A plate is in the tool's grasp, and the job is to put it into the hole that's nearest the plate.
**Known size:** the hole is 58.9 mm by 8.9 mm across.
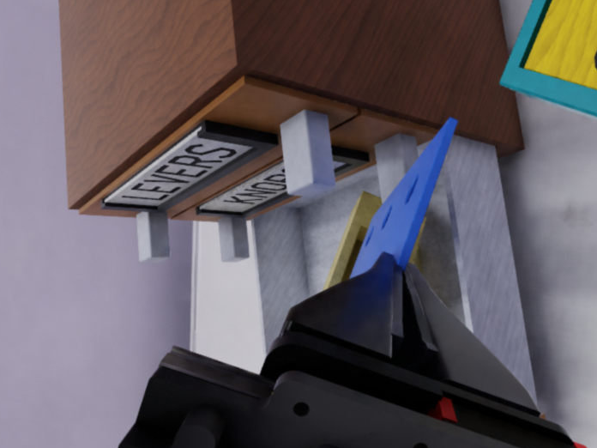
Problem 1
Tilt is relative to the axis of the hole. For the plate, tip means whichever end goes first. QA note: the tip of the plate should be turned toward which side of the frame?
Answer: Left

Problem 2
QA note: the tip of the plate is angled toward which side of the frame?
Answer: Right

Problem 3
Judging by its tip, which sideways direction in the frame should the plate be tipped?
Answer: Left

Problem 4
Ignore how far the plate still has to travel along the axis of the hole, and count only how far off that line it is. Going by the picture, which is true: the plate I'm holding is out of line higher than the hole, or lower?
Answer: higher

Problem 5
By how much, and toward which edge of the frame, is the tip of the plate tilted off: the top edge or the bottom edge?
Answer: 12° toward the top edge

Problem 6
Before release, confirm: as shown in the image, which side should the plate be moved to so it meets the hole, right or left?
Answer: Left

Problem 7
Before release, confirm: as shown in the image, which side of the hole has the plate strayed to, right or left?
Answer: Right
